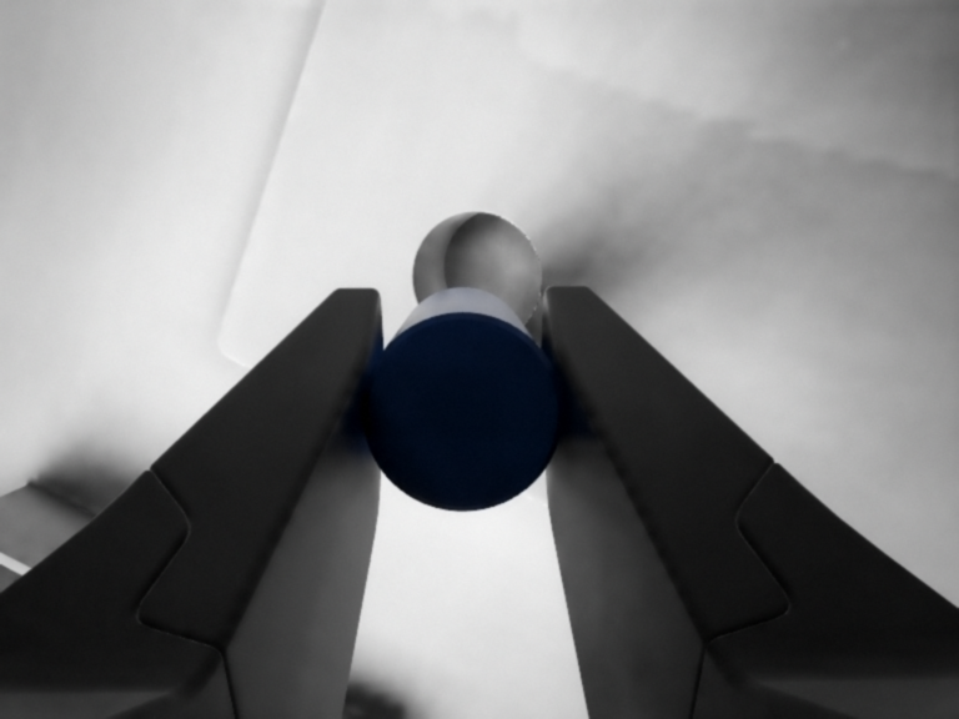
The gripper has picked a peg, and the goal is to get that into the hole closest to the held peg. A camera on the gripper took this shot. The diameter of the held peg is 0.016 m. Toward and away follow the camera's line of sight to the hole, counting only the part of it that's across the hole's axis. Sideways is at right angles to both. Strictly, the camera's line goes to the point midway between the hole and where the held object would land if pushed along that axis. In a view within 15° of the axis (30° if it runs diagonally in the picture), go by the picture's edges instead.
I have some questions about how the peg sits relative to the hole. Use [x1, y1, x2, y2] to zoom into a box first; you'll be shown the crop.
[60, 70, 630, 640]
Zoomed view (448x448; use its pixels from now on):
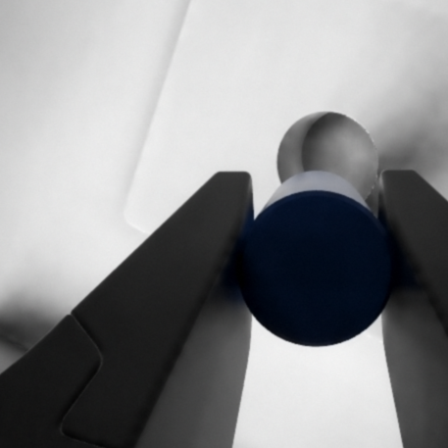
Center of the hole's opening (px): (326, 164)
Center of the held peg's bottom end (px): (316, 221)
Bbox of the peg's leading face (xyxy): [265, 170, 367, 272]
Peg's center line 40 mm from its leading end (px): (316, 257)
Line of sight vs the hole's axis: 16 degrees
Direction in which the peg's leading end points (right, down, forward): [-0.02, -0.11, 0.99]
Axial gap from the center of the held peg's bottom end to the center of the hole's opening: 6.4 mm
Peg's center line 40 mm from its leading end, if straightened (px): (219, 278)
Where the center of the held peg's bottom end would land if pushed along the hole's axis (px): (326, 215)
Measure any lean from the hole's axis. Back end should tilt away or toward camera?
away
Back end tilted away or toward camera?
toward
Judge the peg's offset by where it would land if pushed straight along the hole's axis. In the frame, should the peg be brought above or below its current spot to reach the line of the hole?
Above
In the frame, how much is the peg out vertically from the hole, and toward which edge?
7.5 mm, toward the bottom edge
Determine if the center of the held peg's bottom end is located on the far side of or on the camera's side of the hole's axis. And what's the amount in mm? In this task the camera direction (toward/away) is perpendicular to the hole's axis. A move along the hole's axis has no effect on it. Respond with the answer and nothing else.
Far side, 3.7 mm
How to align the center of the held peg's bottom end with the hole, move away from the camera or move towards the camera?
Towards
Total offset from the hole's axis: 8.4 mm
